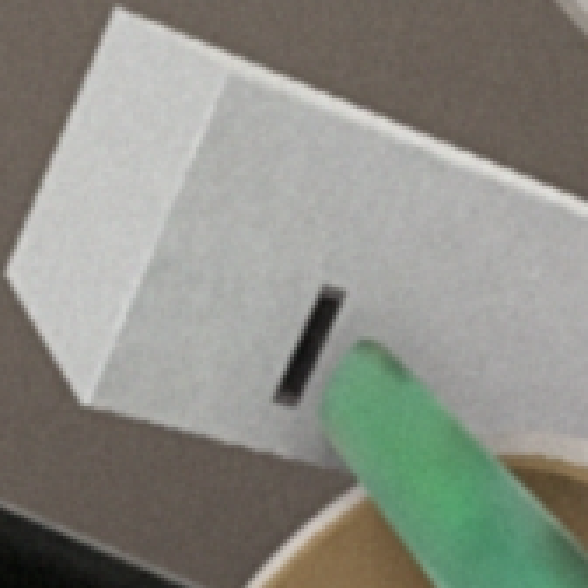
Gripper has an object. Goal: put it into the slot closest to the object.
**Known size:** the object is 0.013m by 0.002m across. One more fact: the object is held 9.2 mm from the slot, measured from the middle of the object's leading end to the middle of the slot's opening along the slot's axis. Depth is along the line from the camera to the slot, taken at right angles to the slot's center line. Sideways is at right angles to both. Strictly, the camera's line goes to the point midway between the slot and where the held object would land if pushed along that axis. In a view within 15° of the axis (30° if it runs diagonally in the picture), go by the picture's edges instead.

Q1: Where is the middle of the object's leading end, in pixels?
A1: [341, 372]

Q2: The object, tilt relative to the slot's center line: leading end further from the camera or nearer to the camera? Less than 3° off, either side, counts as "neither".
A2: Further

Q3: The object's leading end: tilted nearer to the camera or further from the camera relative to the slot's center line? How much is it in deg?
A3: Further, 5°

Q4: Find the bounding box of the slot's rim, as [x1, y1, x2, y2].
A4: [278, 294, 341, 397]

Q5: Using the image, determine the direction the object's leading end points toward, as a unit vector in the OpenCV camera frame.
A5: [-0.29, -0.24, 0.93]

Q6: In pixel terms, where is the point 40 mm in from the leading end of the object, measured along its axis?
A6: [470, 525]

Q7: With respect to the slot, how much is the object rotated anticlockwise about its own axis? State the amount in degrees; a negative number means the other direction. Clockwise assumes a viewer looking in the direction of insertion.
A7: -7

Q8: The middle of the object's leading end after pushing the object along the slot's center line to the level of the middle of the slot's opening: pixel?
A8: [313, 345]

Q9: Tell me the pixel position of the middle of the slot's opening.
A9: [309, 346]

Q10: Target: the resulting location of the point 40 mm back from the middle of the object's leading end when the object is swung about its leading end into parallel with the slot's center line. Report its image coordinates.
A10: [506, 528]
